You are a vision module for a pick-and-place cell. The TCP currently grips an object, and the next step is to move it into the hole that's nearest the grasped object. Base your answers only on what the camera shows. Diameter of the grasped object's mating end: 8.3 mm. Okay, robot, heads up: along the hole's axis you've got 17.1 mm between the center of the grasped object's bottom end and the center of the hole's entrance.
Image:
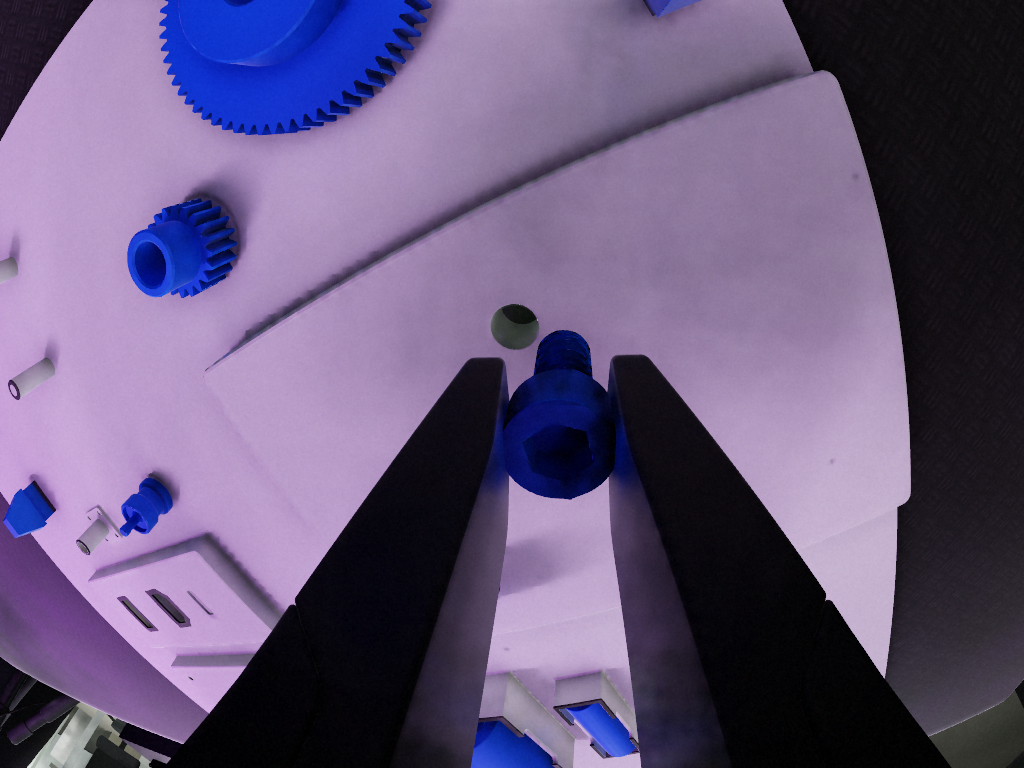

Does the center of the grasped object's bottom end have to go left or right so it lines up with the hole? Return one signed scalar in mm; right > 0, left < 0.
-9.0
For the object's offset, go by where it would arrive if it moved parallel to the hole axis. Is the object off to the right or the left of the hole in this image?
The right
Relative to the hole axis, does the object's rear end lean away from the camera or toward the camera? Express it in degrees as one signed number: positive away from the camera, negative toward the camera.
-1
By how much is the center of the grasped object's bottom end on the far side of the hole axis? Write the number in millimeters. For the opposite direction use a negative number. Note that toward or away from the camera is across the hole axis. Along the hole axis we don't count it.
-3.9
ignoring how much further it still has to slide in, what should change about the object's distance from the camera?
make it farther
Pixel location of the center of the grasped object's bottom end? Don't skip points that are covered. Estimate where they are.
(563,353)
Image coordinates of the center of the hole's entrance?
(514,327)
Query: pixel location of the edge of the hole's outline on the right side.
(538,331)
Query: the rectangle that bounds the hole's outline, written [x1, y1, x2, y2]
[491, 304, 538, 349]
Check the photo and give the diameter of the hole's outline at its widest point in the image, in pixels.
48 px
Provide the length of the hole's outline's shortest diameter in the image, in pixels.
44 px
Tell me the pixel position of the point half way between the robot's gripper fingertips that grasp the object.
(547,387)
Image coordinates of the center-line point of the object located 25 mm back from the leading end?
(556,440)
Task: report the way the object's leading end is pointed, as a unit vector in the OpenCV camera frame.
[0.12, -0.44, 0.89]
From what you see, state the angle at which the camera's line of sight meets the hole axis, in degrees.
21°
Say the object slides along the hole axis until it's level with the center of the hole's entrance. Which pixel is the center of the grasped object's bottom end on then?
(565,317)
